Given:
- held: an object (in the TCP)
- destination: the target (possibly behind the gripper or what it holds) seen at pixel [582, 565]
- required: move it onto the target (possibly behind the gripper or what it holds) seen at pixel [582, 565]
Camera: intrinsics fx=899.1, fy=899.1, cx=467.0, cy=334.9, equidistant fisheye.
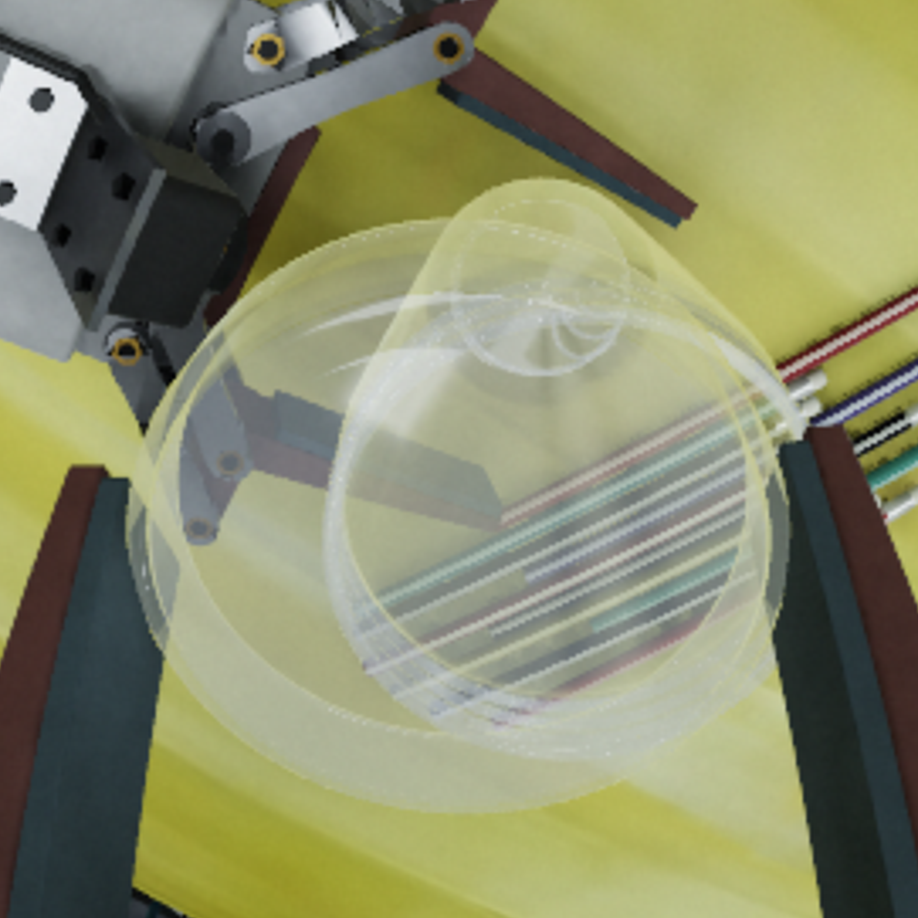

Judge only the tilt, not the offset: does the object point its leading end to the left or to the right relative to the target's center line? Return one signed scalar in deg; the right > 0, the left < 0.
-1
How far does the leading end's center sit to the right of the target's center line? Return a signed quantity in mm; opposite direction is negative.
-14.7
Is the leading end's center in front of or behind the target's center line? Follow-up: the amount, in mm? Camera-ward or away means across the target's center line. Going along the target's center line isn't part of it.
8.8 mm in front
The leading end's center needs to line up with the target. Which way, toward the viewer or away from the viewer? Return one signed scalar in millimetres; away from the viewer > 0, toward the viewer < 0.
8.8
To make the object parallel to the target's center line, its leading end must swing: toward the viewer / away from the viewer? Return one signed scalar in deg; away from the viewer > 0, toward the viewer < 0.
5
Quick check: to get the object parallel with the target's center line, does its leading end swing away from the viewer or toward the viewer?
Away
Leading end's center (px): (459, 523)
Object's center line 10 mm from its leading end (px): (456, 570)
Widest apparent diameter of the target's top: 513 px
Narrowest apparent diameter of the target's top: 448 px
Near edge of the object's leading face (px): (444, 217)
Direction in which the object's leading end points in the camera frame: [0.03, -0.32, 0.95]
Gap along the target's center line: 5.2 mm
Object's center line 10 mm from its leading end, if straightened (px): (454, 563)
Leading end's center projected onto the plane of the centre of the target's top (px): (461, 504)
